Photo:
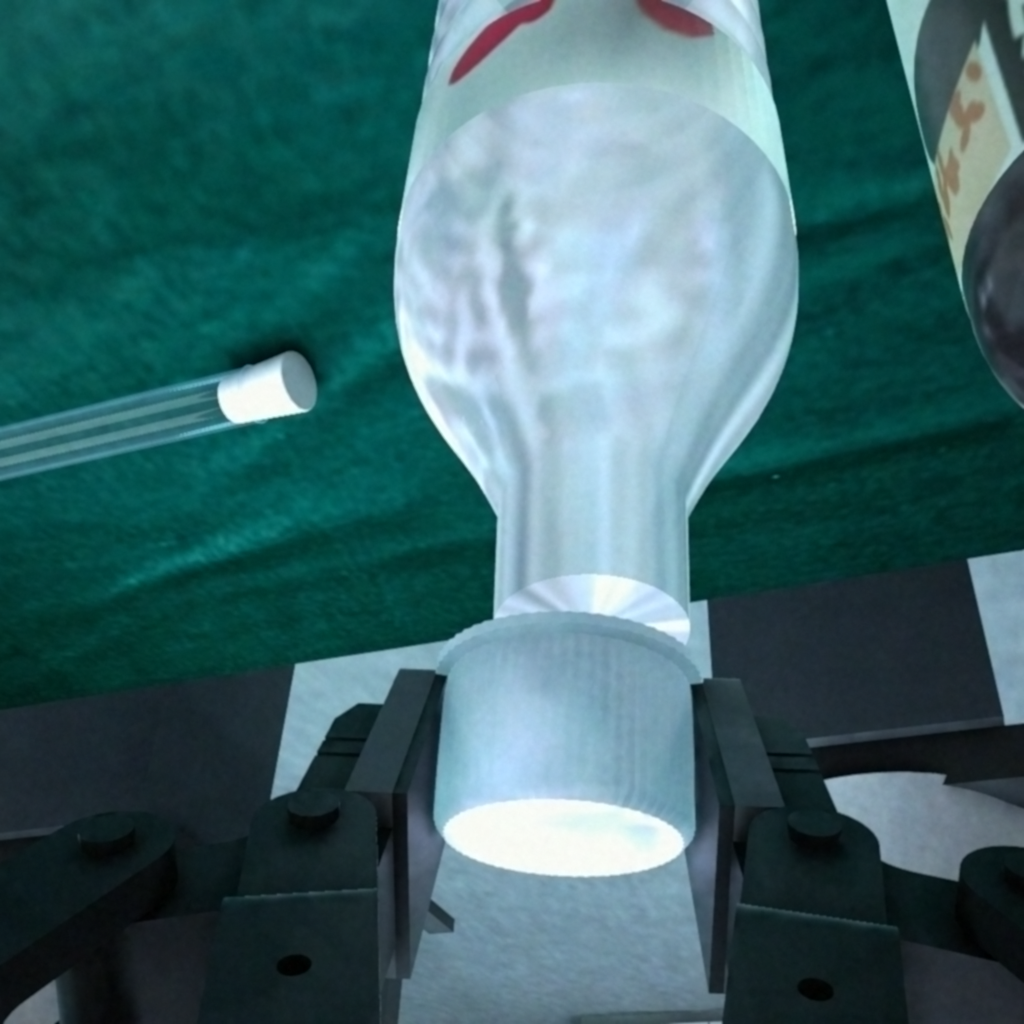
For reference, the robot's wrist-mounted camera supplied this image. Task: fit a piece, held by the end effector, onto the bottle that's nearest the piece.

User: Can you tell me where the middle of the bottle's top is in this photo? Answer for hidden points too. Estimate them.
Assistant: [591, 631]

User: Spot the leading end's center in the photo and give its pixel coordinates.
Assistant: [568, 674]

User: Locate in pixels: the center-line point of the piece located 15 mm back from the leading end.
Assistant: [564, 784]

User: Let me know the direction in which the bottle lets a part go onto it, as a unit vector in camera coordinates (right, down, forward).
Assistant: [0.05, -0.79, 0.61]

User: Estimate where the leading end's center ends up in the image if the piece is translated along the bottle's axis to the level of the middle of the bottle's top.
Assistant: [569, 637]

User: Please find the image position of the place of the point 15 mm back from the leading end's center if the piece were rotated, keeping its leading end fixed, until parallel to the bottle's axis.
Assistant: [566, 781]

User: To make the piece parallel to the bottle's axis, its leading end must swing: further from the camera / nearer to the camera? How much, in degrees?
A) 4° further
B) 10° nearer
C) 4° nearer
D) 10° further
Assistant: A

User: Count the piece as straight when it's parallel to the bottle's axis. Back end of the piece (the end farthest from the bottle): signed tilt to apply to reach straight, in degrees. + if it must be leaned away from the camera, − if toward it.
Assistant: -4°

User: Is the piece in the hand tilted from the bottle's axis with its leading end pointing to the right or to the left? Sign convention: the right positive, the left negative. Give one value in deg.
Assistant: 1

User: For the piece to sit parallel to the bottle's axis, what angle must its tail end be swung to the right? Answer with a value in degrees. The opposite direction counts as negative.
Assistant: 1

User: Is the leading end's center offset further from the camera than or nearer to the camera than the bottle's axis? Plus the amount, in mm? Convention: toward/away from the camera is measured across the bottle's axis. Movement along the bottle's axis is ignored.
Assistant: Further, 1.5 mm

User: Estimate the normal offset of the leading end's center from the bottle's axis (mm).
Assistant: 3.2 mm
